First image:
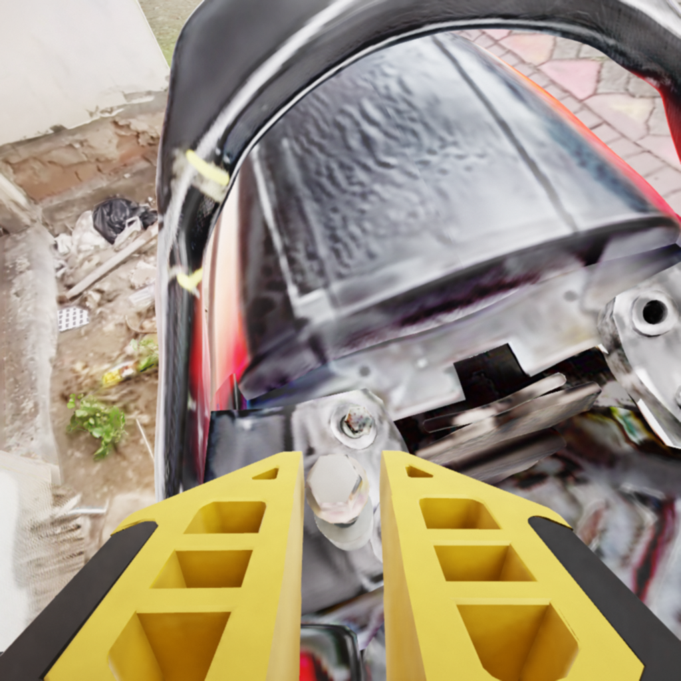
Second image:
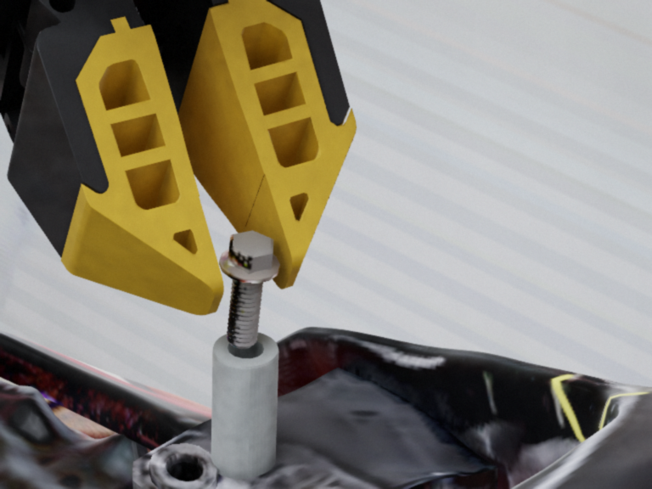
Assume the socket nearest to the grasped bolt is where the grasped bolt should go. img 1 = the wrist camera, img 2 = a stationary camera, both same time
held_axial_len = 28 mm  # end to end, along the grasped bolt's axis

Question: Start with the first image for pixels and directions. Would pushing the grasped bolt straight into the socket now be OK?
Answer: No. Swing the grasped bolt's back end 2.1° right and 3.0° down in the image, pivoting on its leading end. Move the grasped bolt 1.1 mm left. Then slide it straight in.
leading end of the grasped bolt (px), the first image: (347, 509)
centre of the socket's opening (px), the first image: (343, 509)
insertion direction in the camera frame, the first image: [0.07, 0.49, 0.87]
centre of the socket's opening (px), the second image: (245, 348)
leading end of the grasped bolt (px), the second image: (241, 342)
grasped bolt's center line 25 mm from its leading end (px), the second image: (249, 251)
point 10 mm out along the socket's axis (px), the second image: (246, 312)
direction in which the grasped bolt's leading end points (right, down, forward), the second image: [-0.09, 0.84, 0.54]
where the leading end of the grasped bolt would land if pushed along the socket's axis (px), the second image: (241, 349)
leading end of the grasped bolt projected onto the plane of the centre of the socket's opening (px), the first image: (347, 510)

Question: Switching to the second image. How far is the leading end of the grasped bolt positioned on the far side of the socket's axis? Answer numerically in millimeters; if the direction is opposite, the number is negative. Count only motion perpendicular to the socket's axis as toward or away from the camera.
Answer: -0.4
